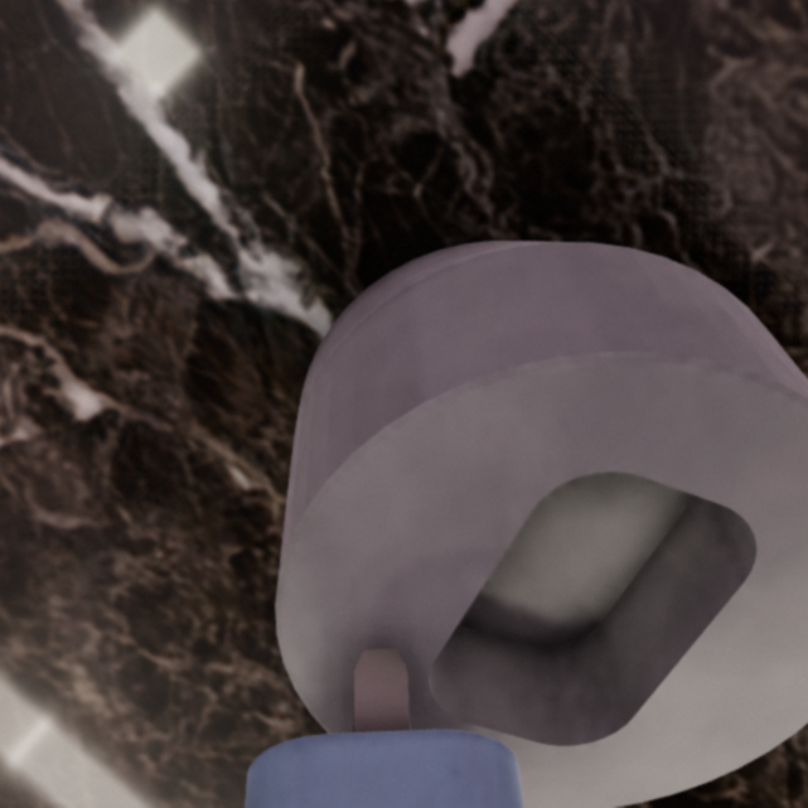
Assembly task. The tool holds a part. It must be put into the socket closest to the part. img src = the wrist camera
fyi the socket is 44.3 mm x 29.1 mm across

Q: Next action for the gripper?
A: Swing the part's rear end 13° nearer to the camera, pivoting on its leading end. Twist it 25° clockwise, as seen from its rear end. Move the part 26.0 mm to the right and 1.3 mm nearer to the camera. Then guide it straight in.
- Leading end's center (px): x=380, y=677
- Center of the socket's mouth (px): x=586, y=622
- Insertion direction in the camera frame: [-0.03, -0.47, 0.88]
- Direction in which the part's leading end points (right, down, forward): [-0.04, -0.66, 0.75]
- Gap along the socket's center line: 3.3 mm
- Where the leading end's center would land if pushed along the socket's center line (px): x=379, y=656
